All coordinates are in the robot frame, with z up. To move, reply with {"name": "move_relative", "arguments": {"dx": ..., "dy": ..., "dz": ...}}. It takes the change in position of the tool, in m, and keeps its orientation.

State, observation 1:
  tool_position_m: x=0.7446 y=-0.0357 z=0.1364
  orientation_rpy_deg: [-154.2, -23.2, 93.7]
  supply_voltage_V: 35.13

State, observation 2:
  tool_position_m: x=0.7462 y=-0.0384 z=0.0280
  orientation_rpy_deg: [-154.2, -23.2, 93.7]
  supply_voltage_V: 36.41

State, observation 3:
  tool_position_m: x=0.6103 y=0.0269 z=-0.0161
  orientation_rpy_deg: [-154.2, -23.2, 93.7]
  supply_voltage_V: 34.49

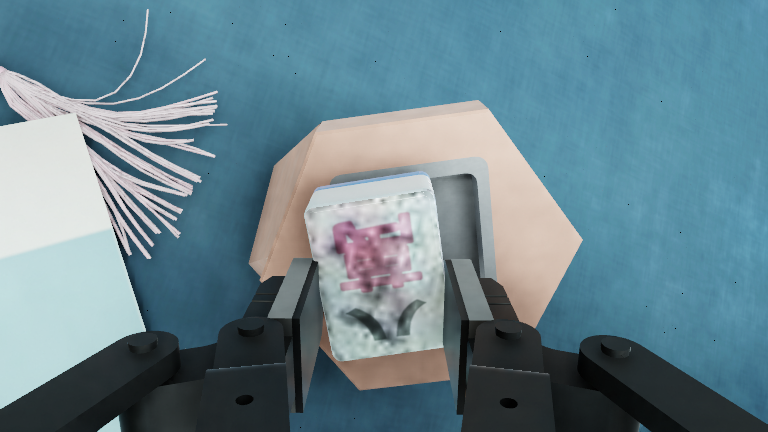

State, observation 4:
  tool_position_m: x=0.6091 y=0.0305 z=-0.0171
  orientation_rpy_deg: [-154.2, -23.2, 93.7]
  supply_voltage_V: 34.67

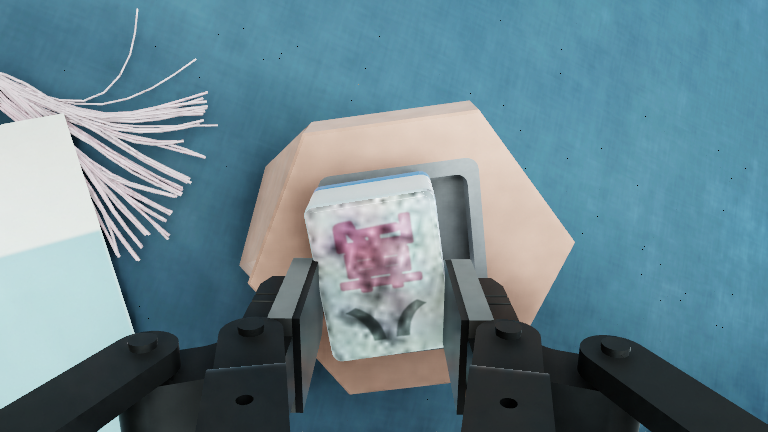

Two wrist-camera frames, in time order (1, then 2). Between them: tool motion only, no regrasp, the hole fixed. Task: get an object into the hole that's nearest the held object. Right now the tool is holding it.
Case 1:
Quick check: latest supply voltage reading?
34.67 V

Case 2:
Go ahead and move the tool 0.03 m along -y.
{"name": "move_relative", "arguments": {"dx": 0.0000, "dy": -0.0300, "dz": 0.0000}}

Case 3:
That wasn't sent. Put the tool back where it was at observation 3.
{"name": "move_relative", "arguments": {"dx": 0.0012, "dy": -0.0036, "dz": 0.0010}}
